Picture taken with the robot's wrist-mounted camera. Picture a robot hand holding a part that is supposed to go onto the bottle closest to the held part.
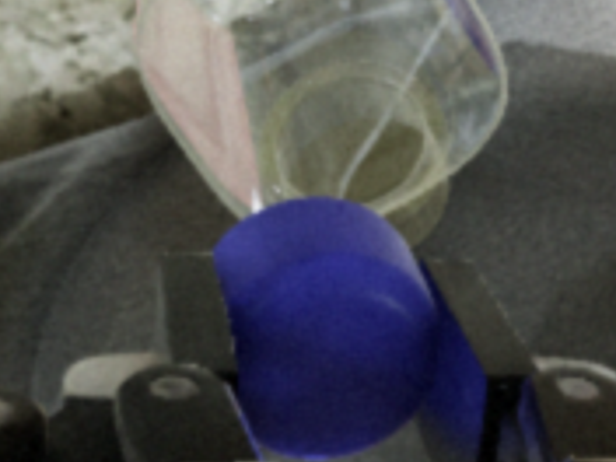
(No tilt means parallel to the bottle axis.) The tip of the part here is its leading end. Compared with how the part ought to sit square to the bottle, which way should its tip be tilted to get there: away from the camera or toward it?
Toward it

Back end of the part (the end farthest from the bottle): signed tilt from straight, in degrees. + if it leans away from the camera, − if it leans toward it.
-3°

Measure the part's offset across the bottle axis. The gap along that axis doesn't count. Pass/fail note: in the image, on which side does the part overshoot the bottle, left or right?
Left

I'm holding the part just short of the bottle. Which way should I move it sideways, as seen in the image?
Right.

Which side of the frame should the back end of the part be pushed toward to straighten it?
Left
